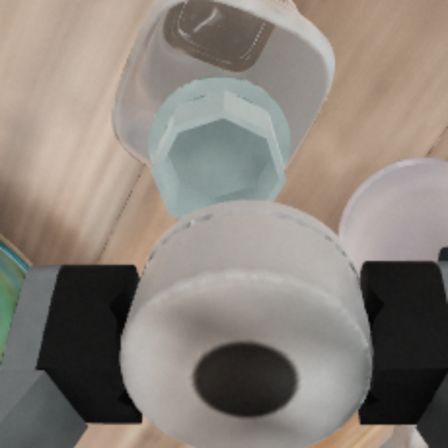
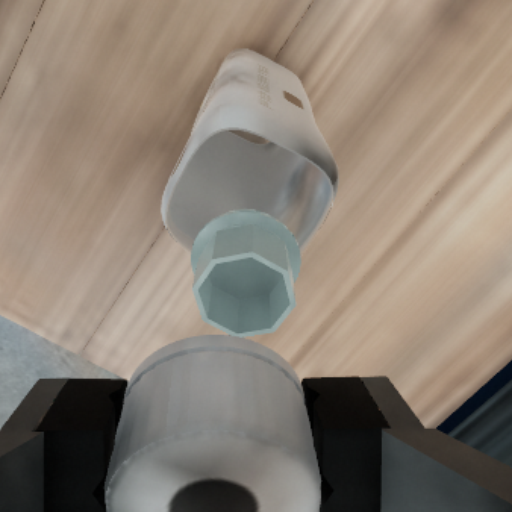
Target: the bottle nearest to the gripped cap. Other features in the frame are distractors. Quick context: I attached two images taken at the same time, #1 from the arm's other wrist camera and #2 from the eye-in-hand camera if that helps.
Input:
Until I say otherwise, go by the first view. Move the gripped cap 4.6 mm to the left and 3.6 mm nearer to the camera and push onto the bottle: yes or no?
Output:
No. Tilt the gripped cap's rear end 4° to the right, pivoting on its leading end. Then make that move, and guide it straight on.
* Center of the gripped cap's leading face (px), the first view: (250, 296)
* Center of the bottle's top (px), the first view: (219, 174)
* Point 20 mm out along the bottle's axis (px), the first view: (218, 226)
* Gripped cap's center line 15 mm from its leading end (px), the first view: (246, 368)
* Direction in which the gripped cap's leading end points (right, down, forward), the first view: [0.02, -0.60, 0.80]
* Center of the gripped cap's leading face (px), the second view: (214, 403)
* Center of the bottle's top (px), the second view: (244, 297)
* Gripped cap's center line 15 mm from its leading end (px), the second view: (213, 491)
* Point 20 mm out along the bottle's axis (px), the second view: (241, 358)
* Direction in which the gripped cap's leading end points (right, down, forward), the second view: [-0.02, -0.35, 0.94]
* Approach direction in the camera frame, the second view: [0.06, -0.34, 0.94]
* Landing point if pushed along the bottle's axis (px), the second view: (226, 284)
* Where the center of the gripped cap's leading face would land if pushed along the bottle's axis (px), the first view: (243, 190)

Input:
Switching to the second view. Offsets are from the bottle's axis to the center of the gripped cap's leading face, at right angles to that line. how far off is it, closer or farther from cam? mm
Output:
closer, 3.5 mm

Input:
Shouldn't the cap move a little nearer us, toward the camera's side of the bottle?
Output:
No
